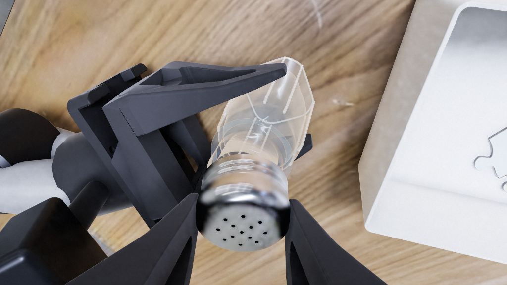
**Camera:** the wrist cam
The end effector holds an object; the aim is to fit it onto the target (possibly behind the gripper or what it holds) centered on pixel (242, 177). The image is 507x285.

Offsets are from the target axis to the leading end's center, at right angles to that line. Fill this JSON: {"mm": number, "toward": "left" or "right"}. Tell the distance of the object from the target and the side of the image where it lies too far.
{"mm": 2.3, "toward": "right"}
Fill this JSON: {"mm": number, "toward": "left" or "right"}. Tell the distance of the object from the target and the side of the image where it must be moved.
{"mm": 2.3, "toward": "left"}
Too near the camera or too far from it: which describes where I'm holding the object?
Too near the camera.
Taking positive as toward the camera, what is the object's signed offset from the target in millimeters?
+0.9 mm
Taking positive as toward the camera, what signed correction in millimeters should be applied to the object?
-0.9 mm
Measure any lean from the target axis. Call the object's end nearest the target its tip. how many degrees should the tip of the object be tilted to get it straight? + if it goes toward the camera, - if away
-4°
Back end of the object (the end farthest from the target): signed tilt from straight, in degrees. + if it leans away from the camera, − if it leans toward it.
4°
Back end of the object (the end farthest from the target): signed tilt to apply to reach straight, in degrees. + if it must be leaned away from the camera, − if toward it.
-4°
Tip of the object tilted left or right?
Left
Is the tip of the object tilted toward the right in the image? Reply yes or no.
no
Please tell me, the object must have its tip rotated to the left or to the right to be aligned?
To the right.
